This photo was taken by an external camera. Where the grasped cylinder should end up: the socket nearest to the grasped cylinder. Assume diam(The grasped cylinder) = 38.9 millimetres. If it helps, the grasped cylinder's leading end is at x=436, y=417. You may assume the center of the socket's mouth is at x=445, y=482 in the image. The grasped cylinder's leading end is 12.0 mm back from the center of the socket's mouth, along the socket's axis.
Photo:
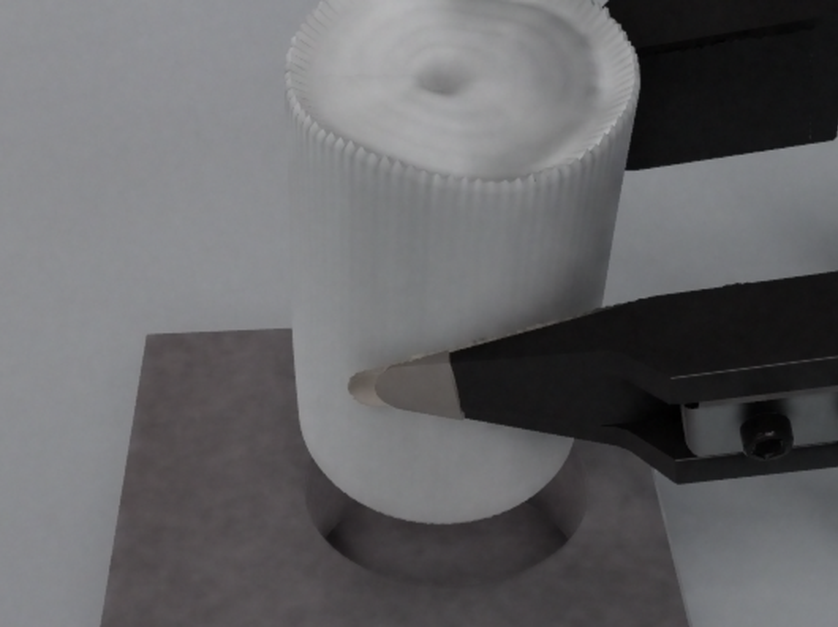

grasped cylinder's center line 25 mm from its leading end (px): x=444, y=300
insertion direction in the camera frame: [0.05, 0.74, 0.67]
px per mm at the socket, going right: 6.9
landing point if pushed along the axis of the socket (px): x=437, y=480
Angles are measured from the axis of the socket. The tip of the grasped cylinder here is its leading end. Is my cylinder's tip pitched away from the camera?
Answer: Yes.
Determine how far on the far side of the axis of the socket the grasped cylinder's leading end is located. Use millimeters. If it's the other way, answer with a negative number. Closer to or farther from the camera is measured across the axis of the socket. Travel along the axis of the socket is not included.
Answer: +0.5
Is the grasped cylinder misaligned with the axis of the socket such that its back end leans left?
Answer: no
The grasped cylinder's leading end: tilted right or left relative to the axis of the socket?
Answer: left
